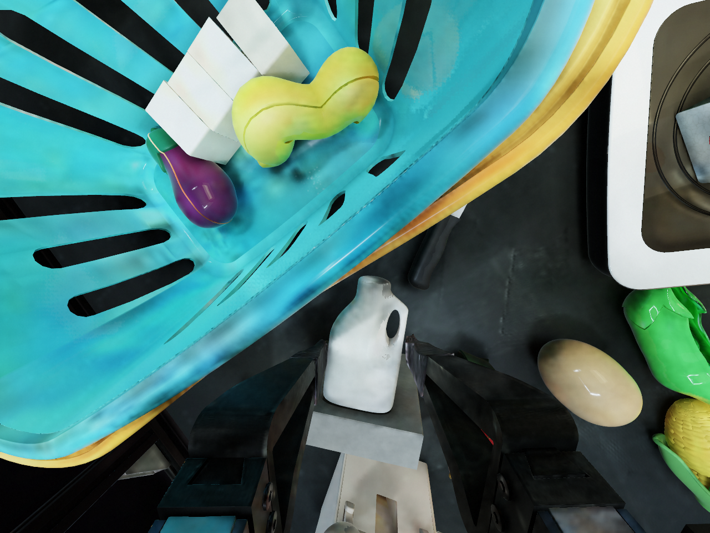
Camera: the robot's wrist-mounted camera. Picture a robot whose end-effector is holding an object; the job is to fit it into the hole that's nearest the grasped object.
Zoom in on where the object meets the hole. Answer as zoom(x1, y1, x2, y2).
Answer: zoom(250, 240, 500, 490)
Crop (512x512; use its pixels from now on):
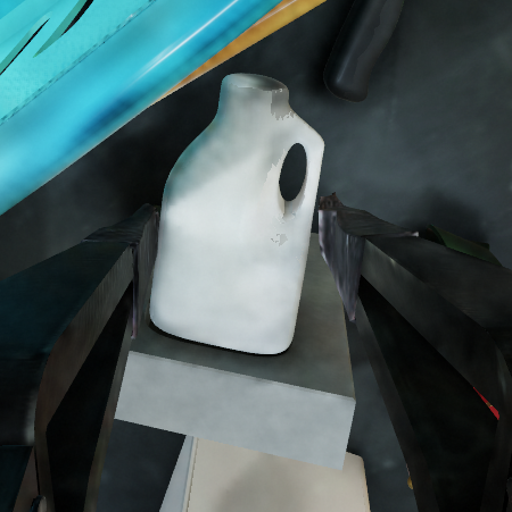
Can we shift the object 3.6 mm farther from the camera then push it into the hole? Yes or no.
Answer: No. Swing the object's back end 2.9 degrees closer to the camera, pivoting on its leading end. Then make that move, and slide it straight in.
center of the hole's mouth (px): [221, 309]
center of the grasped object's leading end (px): [222, 314]
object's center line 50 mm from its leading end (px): [245, 154]
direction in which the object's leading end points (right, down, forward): [-0.13, 0.98, 0.18]
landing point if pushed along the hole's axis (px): [221, 317]
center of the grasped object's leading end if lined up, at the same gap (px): [221, 305]
